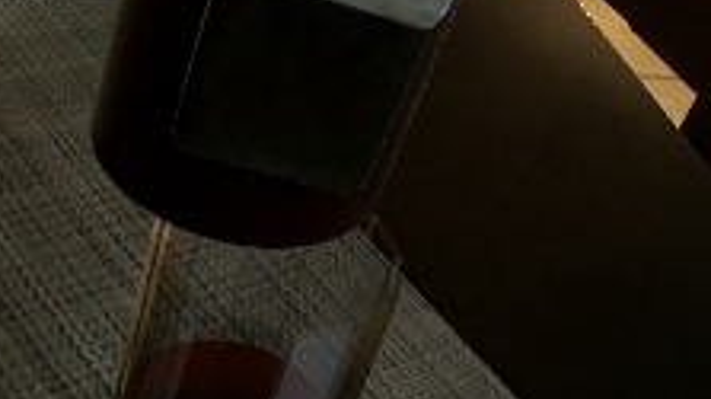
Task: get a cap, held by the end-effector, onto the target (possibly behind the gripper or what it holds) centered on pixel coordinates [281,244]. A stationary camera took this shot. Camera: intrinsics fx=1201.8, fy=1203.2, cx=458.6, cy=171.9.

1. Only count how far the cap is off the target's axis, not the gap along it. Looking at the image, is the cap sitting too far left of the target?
Yes
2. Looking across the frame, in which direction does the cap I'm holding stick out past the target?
To the left.
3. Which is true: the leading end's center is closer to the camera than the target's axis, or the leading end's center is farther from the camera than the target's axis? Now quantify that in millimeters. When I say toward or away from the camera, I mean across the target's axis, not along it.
10 mm farther
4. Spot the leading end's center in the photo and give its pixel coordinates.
(240, 151)
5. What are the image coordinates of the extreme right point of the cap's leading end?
(380, 192)
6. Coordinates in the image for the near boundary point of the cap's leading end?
(210, 242)
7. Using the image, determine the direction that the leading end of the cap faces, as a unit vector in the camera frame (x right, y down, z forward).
[-0.33, 0.76, 0.56]
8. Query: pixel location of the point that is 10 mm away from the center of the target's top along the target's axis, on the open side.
(299, 186)
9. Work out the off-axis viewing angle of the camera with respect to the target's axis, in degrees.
50
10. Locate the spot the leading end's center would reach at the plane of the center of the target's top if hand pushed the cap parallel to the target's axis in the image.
(232, 181)
